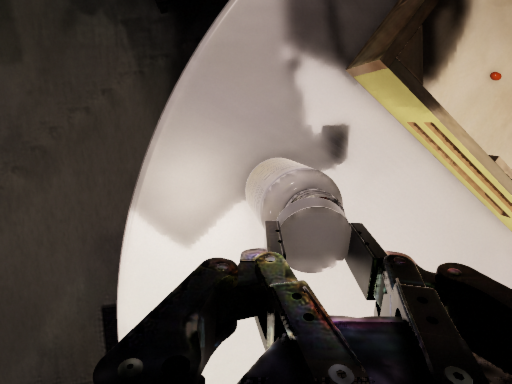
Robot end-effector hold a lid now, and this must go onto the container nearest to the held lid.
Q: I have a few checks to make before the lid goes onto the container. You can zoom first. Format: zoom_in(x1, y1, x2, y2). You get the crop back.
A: zoom_in(230, 160, 360, 290)
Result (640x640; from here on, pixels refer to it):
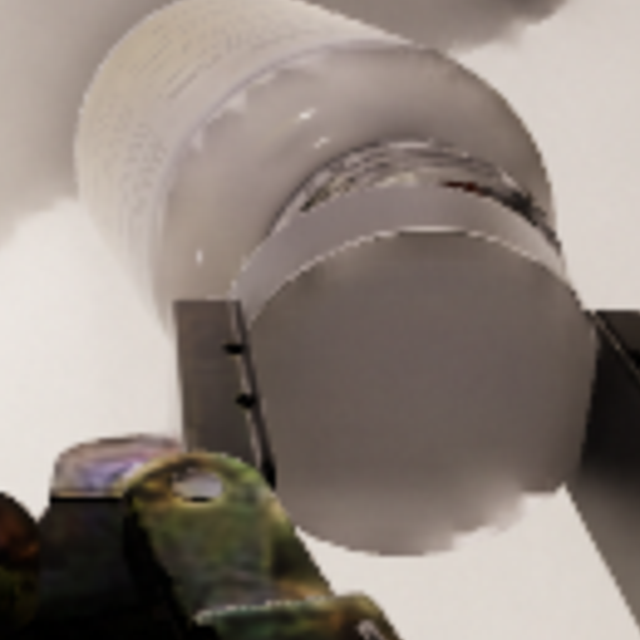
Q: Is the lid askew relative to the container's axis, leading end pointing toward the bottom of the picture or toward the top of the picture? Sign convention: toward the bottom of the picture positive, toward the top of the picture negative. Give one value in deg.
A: -9.8
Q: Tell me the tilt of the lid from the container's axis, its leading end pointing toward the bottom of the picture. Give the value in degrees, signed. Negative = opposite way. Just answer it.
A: -9.8
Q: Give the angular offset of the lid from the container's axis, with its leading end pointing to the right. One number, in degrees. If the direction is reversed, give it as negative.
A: 10.5
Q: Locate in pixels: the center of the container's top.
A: (432, 314)
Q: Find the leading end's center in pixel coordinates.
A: (396, 348)
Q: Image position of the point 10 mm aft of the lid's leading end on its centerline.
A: (413, 395)
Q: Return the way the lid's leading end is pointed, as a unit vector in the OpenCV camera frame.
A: [-0.01, -0.39, 0.92]
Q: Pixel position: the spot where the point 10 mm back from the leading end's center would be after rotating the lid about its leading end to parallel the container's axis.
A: (431, 380)
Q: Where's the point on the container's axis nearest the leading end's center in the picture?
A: (467, 344)
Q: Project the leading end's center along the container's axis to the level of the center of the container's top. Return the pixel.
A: (365, 318)
